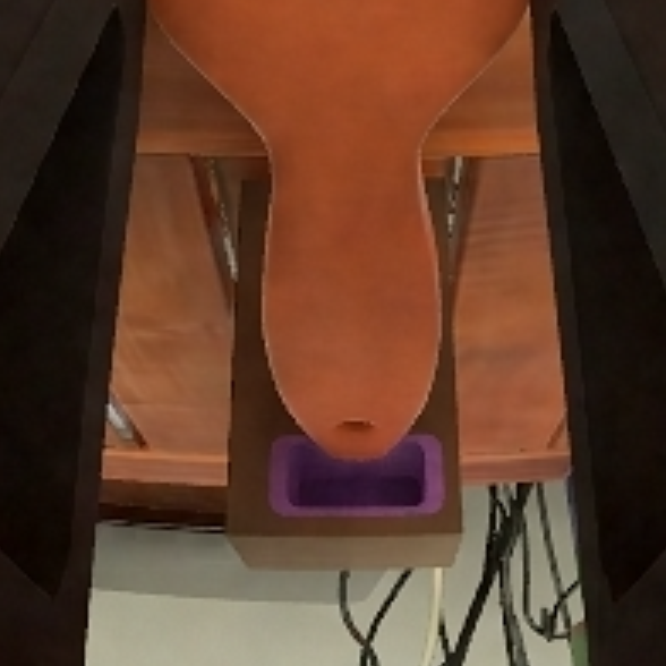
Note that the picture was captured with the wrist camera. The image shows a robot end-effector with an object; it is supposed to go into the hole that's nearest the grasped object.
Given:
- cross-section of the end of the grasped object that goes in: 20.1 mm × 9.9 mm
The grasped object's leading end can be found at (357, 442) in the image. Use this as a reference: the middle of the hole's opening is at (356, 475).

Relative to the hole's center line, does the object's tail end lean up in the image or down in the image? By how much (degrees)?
up, 9°
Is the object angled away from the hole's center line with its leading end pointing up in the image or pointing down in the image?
down
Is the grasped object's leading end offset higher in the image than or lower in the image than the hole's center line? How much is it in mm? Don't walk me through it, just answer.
higher, 4.3 mm
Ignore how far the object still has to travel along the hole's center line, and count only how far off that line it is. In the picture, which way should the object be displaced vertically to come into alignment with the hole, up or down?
Down
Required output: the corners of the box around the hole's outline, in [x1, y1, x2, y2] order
[286, 442, 426, 507]
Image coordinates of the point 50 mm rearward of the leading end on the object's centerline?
(351, 290)
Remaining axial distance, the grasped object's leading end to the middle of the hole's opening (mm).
Hard to tell from nearly end-on: probably 0 to 11 mm. A look from the side would help.
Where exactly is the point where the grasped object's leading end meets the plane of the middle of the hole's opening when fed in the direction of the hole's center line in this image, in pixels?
(358, 450)
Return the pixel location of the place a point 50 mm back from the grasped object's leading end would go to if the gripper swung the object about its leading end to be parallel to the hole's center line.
(349, 344)
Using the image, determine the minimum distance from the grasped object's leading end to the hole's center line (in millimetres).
4.3 mm
